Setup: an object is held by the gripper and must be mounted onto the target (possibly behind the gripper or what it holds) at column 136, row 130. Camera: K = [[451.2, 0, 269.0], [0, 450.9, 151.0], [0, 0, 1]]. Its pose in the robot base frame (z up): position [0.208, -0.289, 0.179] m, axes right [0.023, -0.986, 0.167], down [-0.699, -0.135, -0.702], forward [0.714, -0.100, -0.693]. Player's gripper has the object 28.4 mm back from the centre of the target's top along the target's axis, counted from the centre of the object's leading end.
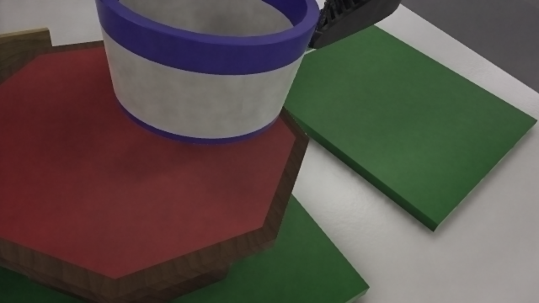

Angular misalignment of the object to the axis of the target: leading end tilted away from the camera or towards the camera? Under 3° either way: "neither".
Towards

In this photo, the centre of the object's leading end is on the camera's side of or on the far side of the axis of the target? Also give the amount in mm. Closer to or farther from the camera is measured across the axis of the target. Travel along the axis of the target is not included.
Camera's side, 9.6 mm

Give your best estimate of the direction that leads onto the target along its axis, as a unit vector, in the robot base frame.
[0.00, 0.00, -1.00]

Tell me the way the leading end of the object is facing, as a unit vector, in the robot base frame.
[-0.07, 0.01, -1.00]

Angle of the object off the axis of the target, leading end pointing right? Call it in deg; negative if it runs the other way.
-1

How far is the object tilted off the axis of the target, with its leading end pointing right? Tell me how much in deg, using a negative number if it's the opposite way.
-1

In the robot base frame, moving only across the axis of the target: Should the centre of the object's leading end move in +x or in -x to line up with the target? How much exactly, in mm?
+x, 5.3 mm
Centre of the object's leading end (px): (200, 91)
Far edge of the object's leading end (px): (197, 51)
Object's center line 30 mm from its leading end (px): (208, 13)
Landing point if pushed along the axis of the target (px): (196, 147)
